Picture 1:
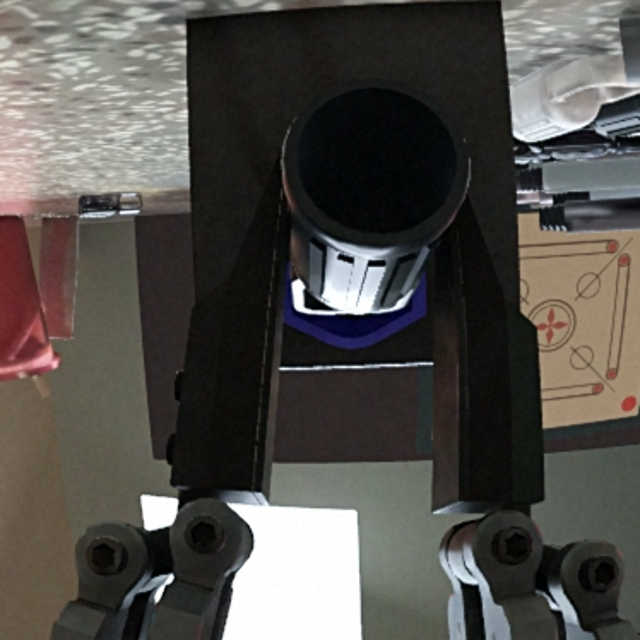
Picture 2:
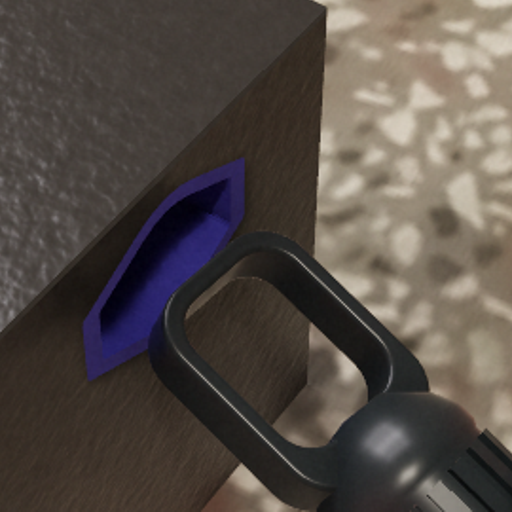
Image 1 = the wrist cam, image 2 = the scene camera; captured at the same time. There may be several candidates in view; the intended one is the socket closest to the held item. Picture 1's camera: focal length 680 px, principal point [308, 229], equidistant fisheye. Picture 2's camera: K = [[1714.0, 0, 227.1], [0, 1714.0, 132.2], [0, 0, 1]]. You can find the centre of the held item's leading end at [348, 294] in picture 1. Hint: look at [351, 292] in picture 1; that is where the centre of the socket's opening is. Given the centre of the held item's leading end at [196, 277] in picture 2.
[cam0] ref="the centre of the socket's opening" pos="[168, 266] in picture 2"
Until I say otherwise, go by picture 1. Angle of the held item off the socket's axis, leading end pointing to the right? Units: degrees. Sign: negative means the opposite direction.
-4.4

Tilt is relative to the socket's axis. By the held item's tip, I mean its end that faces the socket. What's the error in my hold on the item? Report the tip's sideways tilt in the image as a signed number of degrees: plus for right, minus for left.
-4.4°

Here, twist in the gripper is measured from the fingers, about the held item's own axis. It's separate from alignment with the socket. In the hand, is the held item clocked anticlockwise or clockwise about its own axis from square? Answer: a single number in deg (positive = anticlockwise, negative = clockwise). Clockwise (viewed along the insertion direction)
4.4

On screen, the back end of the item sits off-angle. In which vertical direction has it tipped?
Up

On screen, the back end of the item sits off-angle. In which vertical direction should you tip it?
Down
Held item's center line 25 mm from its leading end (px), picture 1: [354, 267]
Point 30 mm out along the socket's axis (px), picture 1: [348, 305]
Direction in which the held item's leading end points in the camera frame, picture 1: [0.01, 0.33, 0.94]
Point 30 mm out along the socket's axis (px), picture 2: [337, 362]
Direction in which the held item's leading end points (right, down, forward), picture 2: [-0.71, -0.68, 0.19]
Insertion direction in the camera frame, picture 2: [-0.81, -0.42, 0.40]
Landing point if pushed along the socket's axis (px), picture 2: [170, 263]
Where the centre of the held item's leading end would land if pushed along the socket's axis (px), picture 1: [349, 292]

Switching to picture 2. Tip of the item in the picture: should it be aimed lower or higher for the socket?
lower
